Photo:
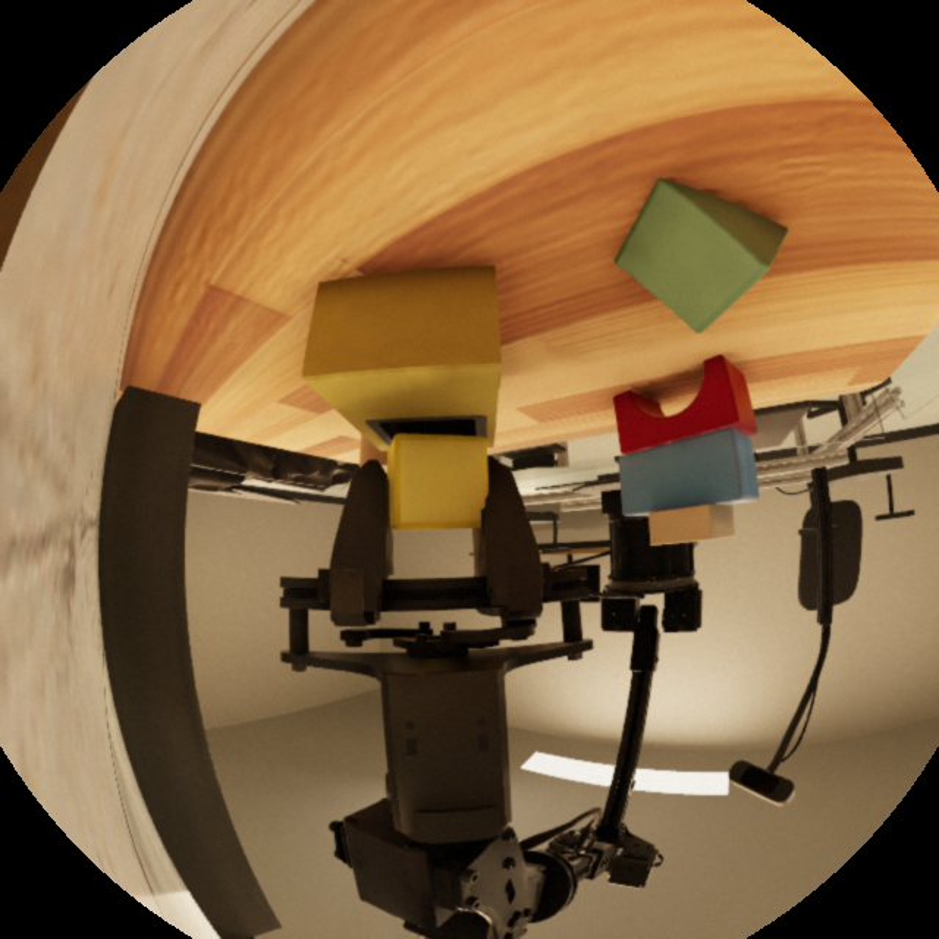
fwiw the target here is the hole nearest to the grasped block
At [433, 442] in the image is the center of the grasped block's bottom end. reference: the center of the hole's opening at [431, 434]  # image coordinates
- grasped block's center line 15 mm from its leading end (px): [434, 485]
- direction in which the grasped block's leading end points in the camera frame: [-0.03, -0.99, 0.13]
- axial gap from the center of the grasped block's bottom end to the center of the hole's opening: 3.1 mm
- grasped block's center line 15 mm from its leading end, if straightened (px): [433, 485]
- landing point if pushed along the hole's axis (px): [433, 434]

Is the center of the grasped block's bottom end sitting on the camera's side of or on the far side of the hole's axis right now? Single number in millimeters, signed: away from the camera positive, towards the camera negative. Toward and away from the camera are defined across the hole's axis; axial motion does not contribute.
-0.3

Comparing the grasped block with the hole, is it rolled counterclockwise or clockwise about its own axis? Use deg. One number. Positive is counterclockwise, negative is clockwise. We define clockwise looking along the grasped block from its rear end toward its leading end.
-19

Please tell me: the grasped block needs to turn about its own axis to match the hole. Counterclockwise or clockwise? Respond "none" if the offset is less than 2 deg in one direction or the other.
counterclockwise

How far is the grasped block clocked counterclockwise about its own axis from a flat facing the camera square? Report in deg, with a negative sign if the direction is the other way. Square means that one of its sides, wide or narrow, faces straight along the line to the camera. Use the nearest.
-12

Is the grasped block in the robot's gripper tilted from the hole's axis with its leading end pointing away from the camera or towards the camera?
towards

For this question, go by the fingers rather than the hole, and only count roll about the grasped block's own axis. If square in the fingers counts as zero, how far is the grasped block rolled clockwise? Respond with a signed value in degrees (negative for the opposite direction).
+10
